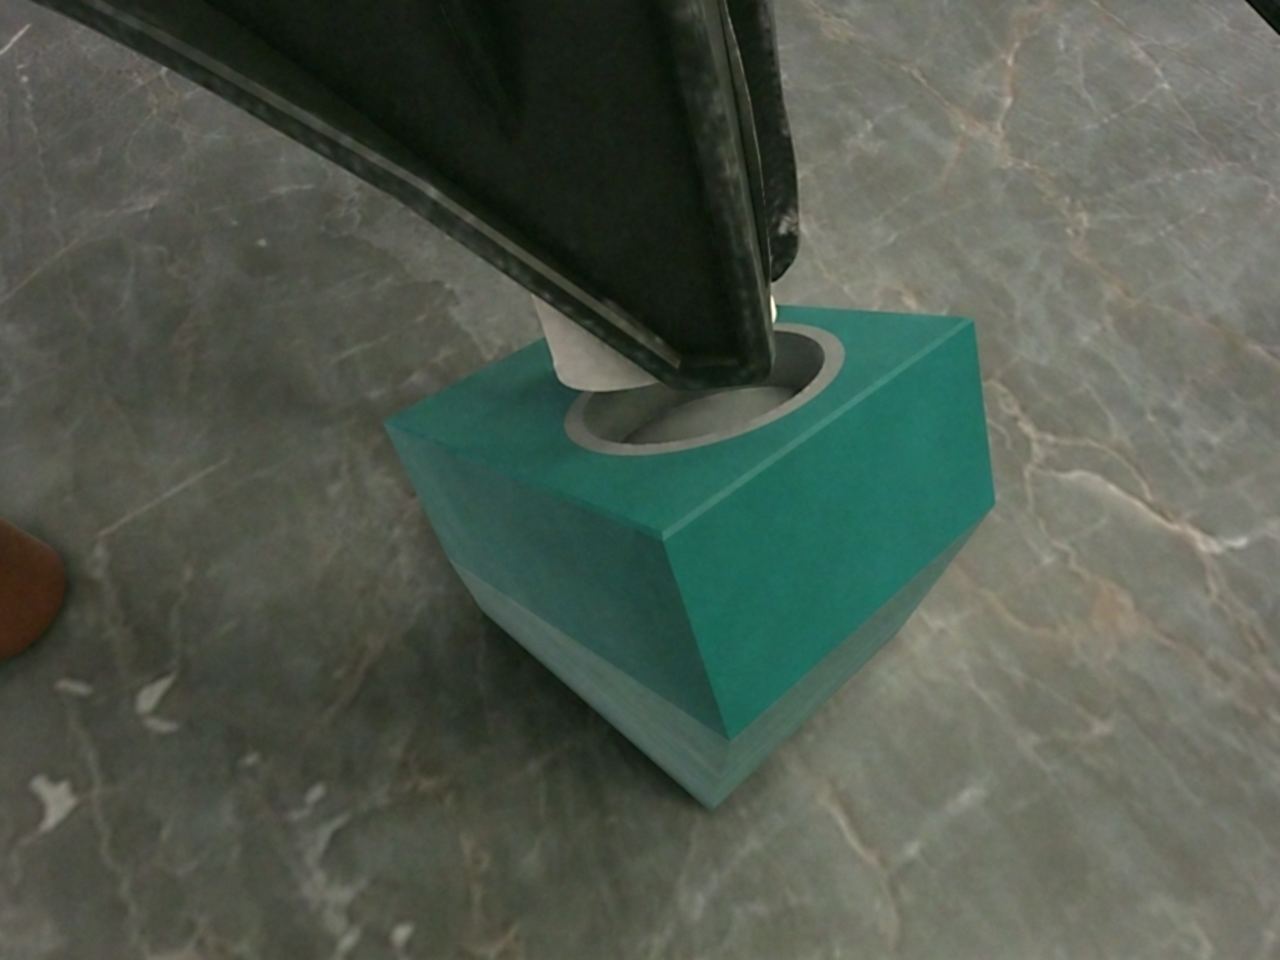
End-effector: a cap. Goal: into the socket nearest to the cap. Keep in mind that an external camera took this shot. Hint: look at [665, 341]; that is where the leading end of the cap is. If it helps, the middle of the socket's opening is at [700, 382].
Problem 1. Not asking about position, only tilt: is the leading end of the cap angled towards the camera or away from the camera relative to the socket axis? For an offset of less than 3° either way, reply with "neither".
neither
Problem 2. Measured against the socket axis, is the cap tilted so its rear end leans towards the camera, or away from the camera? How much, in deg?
1° away
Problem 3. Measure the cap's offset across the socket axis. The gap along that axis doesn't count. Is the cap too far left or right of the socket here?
left
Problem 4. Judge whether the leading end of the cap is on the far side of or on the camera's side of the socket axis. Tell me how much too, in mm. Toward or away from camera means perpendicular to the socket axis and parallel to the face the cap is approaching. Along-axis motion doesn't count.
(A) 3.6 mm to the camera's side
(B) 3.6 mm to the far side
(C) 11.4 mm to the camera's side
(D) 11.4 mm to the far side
B
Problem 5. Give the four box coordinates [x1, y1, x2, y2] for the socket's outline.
[582, 330, 824, 444]
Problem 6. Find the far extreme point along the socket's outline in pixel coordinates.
[687, 343]
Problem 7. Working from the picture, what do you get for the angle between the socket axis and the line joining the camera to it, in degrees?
68
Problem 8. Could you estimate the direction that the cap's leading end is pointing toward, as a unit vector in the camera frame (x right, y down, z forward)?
[0.28, 0.86, 0.44]
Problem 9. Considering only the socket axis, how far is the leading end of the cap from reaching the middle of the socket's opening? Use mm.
5.7 mm
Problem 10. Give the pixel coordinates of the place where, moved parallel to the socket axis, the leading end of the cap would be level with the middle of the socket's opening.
[676, 379]
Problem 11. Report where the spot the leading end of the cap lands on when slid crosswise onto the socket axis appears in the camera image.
[689, 343]
